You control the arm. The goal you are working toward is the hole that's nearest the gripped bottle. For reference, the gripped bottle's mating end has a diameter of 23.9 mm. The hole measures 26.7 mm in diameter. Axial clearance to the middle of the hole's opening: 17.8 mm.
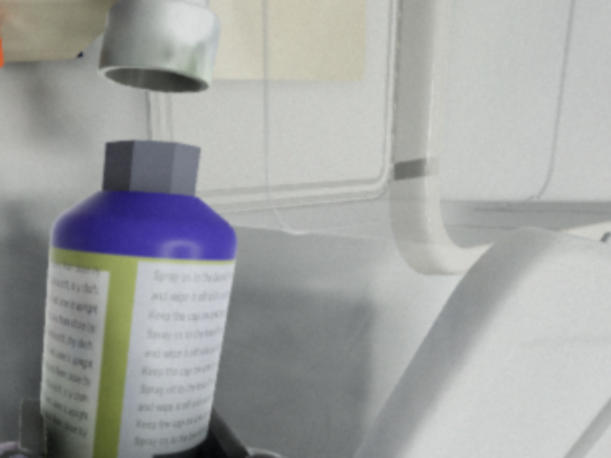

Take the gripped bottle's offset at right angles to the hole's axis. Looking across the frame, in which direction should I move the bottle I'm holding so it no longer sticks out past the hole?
To the left.
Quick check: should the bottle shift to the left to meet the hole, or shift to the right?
It should shift to the left.
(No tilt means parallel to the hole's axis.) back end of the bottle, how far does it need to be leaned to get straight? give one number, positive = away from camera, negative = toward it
+2°
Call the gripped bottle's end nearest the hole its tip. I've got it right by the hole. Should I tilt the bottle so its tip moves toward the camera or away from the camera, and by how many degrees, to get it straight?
Tip toward the camera, 2°
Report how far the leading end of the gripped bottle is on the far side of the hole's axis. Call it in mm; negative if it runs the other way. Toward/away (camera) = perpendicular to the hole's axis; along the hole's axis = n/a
-14.1
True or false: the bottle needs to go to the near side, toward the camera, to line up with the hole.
False
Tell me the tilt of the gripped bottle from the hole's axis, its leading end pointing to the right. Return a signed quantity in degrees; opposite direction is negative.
-5
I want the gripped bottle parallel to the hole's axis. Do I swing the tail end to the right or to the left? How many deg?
left, 5°
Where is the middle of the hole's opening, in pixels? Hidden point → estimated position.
(152, 80)
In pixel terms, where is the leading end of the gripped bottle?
(151, 147)
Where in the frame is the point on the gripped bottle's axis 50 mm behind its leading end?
(131, 334)
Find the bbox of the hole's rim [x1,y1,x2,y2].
[104, 67, 202, 91]
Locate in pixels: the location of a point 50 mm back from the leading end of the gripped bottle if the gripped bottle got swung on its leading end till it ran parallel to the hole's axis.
(118, 330)
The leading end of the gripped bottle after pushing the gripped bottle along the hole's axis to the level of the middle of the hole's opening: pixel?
(166, 70)
